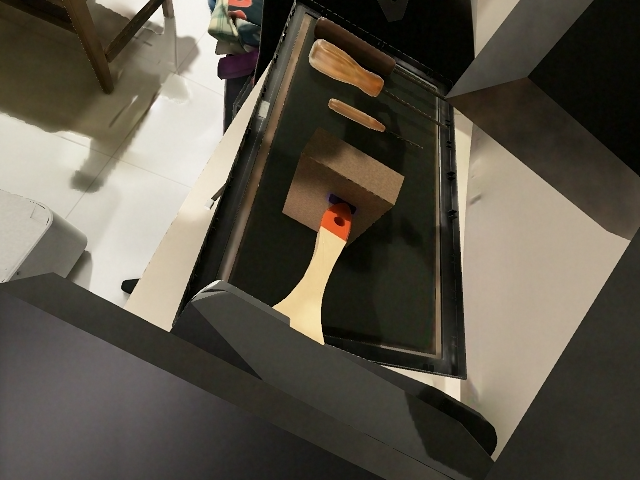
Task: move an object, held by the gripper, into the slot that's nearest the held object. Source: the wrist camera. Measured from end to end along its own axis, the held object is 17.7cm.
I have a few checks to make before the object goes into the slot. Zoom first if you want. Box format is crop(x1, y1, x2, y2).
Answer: crop(280, 170, 400, 290)
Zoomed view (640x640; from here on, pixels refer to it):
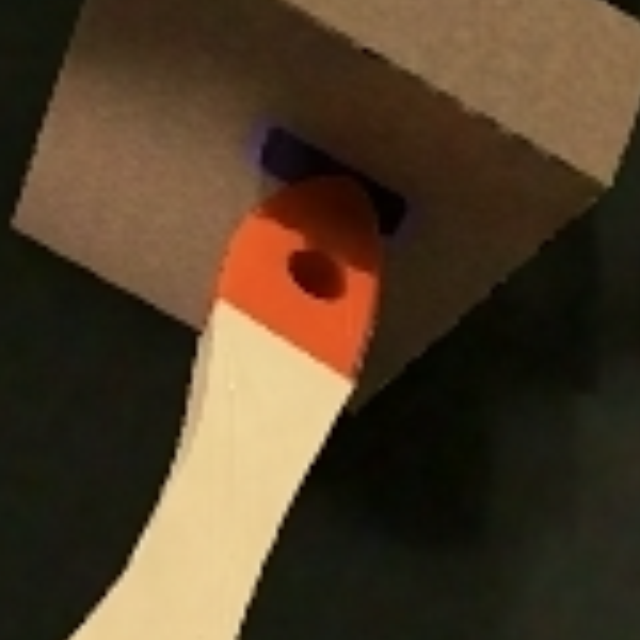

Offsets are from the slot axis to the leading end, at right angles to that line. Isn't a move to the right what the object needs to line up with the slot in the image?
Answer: No

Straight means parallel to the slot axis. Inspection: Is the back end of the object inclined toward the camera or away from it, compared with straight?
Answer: The back end is inclined 13° toward the camera.

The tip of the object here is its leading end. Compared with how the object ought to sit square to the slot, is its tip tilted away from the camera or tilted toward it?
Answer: Away from the camera

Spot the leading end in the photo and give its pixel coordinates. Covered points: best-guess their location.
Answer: (347, 194)

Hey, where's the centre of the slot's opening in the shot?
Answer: (332, 184)

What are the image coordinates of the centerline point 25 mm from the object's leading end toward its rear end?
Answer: (292, 305)

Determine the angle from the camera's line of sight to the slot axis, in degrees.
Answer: 54°

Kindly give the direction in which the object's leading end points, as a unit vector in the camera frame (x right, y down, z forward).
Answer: [0.36, -0.69, 0.63]

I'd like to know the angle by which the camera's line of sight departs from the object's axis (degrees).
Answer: 41°

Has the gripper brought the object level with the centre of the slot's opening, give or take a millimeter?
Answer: Yes

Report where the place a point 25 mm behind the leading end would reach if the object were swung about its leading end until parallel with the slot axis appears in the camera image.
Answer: (283, 328)

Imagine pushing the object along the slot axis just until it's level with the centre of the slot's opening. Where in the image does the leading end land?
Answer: (349, 190)
